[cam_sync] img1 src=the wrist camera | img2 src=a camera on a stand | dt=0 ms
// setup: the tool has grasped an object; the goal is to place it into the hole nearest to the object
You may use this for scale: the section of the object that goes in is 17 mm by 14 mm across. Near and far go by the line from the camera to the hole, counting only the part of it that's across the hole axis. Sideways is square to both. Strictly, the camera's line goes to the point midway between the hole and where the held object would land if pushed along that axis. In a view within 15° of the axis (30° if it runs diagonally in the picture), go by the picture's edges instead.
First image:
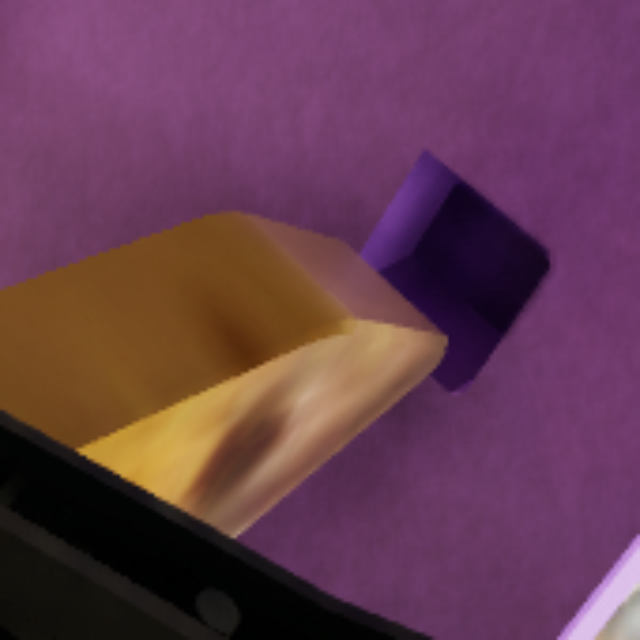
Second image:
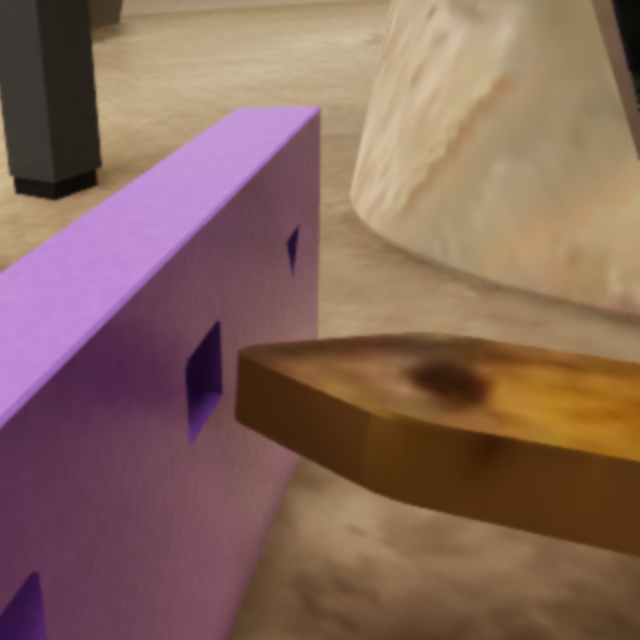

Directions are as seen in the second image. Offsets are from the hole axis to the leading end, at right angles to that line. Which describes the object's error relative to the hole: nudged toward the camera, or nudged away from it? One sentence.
It's nudged away from the camera.
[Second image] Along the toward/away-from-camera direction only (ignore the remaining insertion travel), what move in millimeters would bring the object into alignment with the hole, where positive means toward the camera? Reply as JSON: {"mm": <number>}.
{"mm": 2.6}
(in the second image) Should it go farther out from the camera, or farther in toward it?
Farther in toward the camera, 2.6 mm.
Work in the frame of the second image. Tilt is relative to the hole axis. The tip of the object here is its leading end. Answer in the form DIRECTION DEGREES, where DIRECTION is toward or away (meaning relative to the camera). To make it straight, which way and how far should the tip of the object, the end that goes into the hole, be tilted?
away 5
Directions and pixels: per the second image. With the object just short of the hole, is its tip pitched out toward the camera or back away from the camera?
Out toward the camera
